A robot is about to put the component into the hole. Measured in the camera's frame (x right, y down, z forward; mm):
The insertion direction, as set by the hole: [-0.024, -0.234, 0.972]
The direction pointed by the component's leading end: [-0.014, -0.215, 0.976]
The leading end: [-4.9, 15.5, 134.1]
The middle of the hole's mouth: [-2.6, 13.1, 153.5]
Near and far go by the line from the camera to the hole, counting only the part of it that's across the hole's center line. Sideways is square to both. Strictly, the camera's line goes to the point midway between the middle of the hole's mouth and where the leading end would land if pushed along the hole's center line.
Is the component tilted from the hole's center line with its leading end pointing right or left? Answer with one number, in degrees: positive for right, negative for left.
+1
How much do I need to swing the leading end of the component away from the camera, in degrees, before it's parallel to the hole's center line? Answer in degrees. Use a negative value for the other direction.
-1
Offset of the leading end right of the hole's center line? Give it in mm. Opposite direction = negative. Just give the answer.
-2.8
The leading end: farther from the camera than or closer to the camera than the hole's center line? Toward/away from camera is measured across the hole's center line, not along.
Closer
